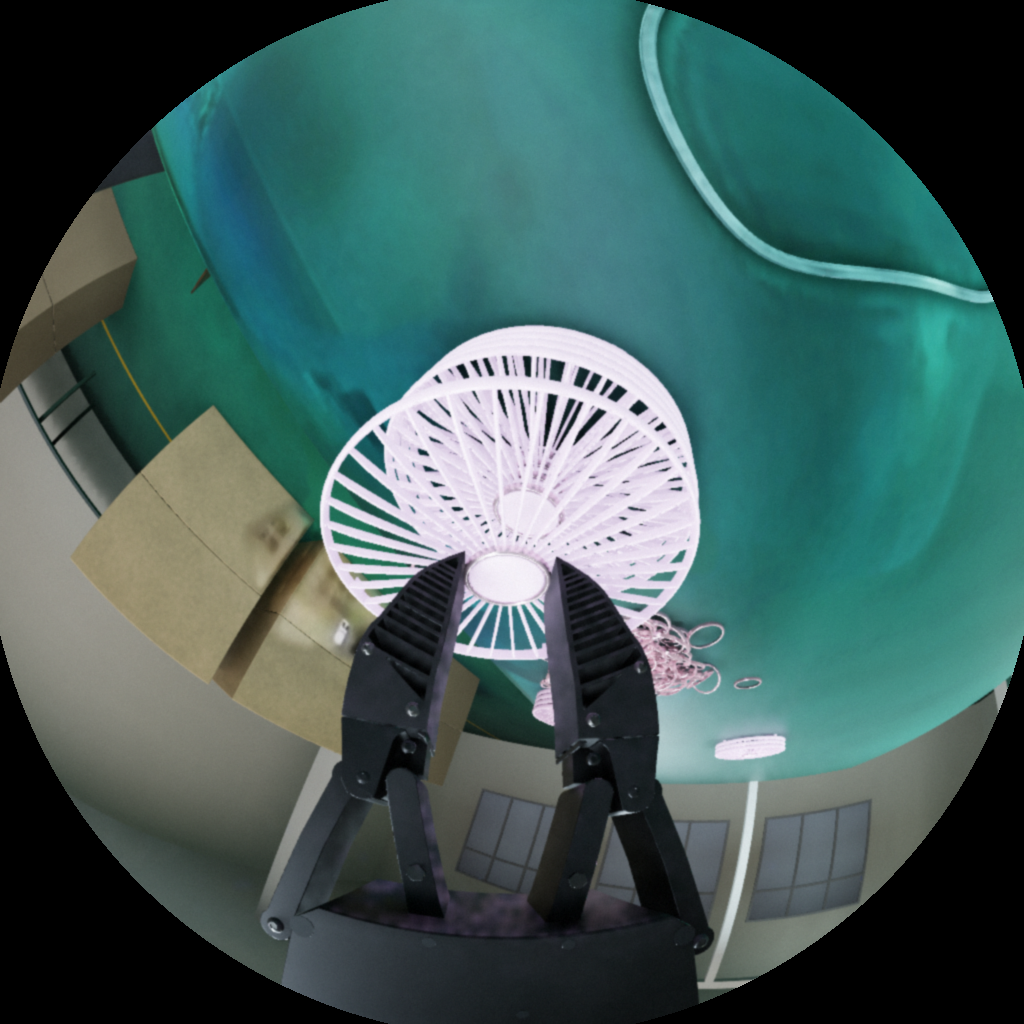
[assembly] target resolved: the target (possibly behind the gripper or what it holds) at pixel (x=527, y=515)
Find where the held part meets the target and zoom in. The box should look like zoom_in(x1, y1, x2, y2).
zoom_in(310, 330, 770, 790)
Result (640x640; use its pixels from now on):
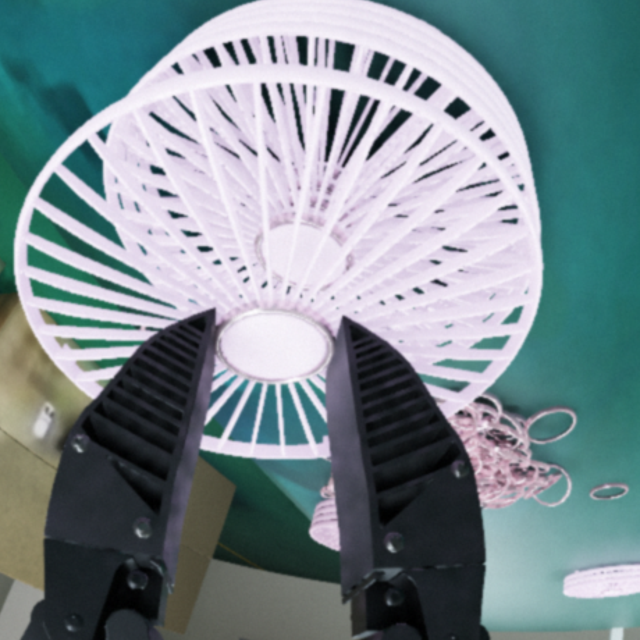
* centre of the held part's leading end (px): (275, 315)
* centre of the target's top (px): (302, 258)
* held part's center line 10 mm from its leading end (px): (274, 344)
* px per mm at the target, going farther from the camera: 2.2
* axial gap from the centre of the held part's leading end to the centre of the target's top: 24.5 mm
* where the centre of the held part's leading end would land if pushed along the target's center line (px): (297, 252)
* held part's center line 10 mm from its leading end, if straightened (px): (265, 345)

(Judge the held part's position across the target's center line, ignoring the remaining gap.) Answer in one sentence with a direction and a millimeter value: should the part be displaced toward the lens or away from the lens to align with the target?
It should be displaced 1.7 mm away from the lens.

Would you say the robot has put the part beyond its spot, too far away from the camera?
No

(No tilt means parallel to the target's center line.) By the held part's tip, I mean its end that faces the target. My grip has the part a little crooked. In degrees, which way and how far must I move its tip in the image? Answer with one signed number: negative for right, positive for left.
-12°

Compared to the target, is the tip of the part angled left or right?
Left.

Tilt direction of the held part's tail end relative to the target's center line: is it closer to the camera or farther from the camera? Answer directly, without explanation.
closer
